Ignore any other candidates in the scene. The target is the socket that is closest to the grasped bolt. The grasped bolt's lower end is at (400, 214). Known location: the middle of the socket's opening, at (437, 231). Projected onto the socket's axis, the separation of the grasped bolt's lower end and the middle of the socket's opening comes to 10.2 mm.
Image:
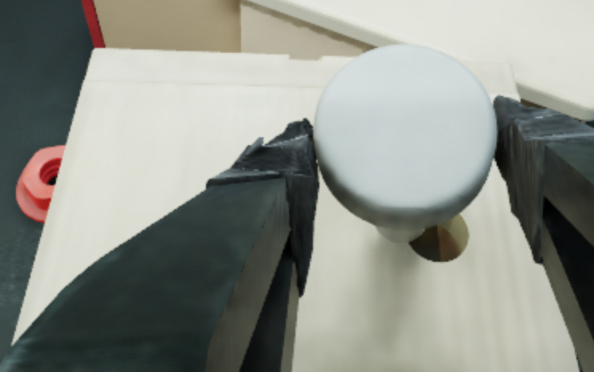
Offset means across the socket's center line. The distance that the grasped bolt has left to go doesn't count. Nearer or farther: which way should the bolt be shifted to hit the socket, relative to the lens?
Farther
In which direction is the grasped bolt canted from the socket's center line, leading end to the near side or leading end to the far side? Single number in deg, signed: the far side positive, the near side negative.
13
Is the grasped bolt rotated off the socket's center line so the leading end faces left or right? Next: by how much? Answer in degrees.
right, 3°
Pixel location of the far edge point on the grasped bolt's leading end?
(409, 188)
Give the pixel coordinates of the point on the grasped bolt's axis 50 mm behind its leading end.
(404, 133)
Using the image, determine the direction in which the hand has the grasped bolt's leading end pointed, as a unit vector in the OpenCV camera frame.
[0.01, 0.54, 0.84]
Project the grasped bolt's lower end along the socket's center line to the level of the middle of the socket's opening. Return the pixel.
(395, 234)
